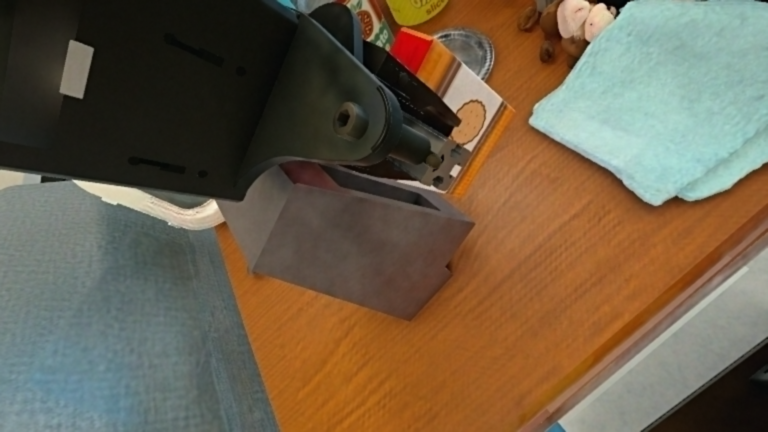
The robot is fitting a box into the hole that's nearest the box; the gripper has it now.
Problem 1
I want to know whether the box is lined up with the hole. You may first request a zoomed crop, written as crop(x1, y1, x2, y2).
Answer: crop(240, 30, 480, 270)
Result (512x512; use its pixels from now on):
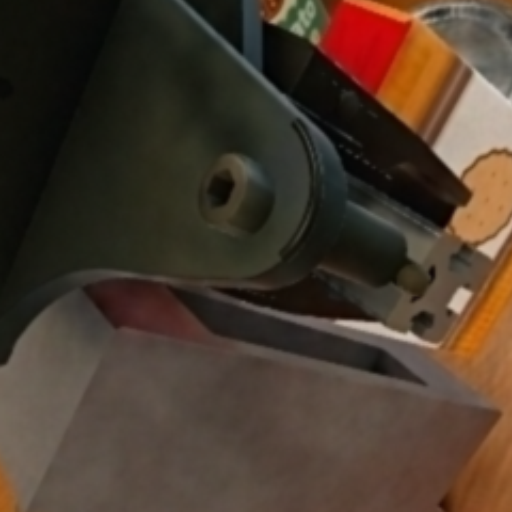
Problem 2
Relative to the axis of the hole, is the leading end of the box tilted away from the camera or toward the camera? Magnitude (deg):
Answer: Away, 1.2°
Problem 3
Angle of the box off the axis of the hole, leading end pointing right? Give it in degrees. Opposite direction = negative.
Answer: 2.0
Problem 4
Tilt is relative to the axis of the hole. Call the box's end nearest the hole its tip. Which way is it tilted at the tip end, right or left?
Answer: right
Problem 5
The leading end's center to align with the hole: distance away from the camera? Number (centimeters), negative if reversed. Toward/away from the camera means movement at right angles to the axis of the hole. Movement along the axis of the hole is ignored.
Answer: 0.12
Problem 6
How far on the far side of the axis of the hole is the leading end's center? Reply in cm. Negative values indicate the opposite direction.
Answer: -0.12
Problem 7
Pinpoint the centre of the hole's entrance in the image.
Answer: (317, 343)
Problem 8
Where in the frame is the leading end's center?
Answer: (363, 318)
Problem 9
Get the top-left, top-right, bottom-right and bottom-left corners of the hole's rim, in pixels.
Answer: (162, 283), (384, 348), (430, 387), (212, 334)
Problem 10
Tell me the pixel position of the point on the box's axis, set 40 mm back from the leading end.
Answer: (465, 137)
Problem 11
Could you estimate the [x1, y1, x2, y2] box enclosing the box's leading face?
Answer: [212, 262, 474, 359]
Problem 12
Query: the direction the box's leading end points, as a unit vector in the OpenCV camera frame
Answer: [-0.46, 0.83, 0.32]
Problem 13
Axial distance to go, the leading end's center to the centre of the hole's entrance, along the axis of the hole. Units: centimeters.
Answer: 1.00 cm
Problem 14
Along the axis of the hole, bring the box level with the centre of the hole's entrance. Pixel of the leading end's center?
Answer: (339, 358)
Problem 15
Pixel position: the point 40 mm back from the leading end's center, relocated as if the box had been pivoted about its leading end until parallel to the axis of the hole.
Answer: (471, 141)
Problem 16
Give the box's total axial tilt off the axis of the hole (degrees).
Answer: 2.3°
